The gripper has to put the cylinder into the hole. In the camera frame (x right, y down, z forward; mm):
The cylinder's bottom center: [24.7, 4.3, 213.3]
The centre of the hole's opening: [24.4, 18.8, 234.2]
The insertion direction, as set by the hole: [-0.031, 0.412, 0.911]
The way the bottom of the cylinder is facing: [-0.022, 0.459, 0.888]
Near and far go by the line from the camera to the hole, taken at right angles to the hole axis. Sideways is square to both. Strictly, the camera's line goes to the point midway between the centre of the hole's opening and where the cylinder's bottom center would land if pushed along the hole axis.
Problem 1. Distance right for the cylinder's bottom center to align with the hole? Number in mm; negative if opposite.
2.1

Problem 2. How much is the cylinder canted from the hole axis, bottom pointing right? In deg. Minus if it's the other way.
2

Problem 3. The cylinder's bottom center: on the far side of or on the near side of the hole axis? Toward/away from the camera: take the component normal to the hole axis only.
Far side

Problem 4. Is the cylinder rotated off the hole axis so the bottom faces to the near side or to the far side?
Near side
